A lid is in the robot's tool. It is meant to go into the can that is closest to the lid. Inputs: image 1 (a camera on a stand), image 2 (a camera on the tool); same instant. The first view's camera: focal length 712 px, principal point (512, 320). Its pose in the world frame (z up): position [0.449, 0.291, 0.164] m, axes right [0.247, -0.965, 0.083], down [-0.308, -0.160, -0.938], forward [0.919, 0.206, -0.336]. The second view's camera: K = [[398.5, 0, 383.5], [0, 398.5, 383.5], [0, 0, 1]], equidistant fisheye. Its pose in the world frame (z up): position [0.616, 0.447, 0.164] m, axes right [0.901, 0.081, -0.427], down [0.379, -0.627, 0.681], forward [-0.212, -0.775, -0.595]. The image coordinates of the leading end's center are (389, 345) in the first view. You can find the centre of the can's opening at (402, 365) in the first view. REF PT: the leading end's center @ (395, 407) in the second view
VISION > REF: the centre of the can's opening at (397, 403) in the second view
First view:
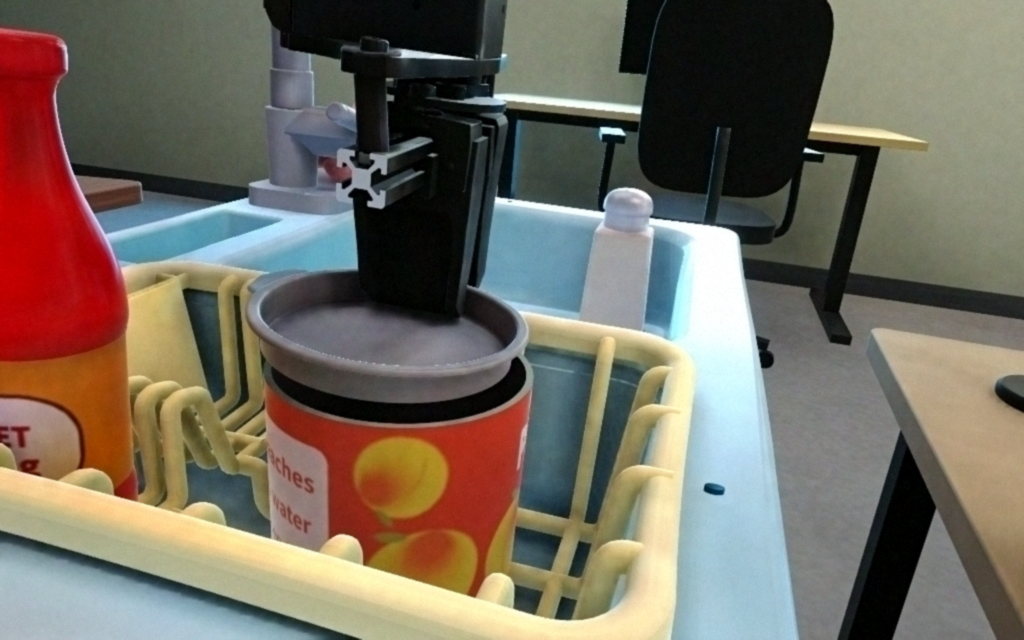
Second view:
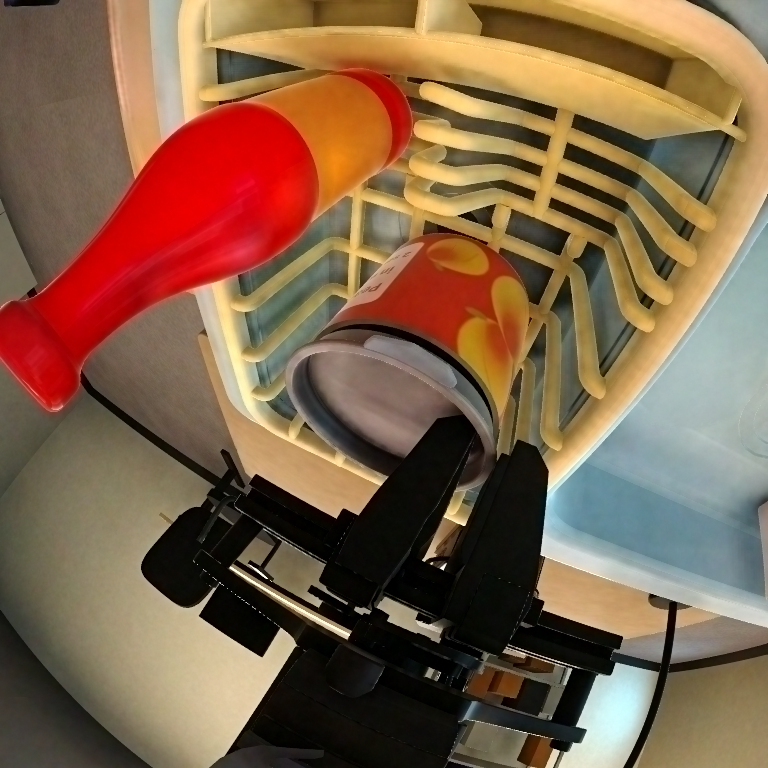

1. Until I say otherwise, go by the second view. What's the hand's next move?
Tilt the lid's back end 4 degrees nearer to the camera, pivoting on its leading end. Move the lid 0.0038 m further from the camera. Then guide it straight in.
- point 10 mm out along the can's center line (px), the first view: (403, 326)
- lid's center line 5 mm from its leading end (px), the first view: (391, 325)
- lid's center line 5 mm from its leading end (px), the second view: (387, 420)
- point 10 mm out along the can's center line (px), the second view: (383, 427)
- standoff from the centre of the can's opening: 0.0042 m
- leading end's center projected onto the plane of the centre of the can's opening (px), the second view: (401, 397)
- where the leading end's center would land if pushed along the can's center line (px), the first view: (389, 361)
